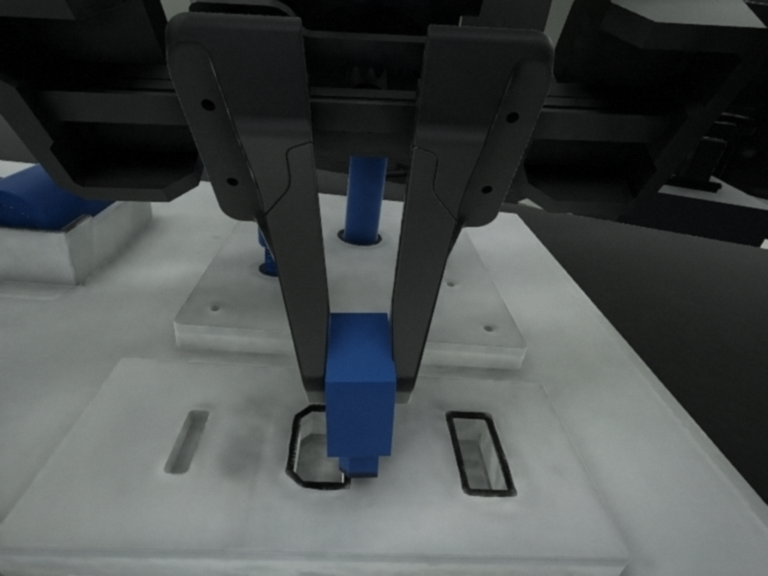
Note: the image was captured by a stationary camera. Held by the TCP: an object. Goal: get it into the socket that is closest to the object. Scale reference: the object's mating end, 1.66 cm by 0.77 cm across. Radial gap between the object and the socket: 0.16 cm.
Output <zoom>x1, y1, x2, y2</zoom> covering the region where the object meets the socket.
<zoom>220, 256, 540, 576</zoom>
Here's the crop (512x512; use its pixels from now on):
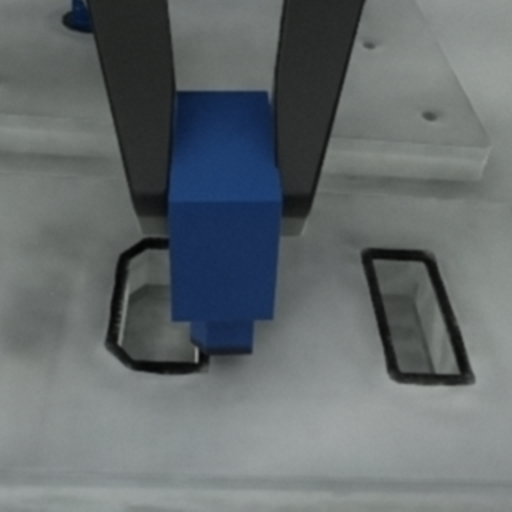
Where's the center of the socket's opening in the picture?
[162, 298]
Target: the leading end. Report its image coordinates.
[220, 301]
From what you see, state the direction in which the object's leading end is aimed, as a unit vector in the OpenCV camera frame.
[-0.04, 0.87, 0.49]
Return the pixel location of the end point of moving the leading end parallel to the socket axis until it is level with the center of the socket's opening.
[216, 328]
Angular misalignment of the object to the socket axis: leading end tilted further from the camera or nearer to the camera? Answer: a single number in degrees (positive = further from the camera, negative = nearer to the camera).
-1
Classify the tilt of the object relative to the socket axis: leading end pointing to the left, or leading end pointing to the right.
right
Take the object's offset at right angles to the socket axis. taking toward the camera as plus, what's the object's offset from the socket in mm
+4.2 mm
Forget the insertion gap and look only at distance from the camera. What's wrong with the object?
Too close to the camera.
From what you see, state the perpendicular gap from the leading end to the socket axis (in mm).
9.0 mm
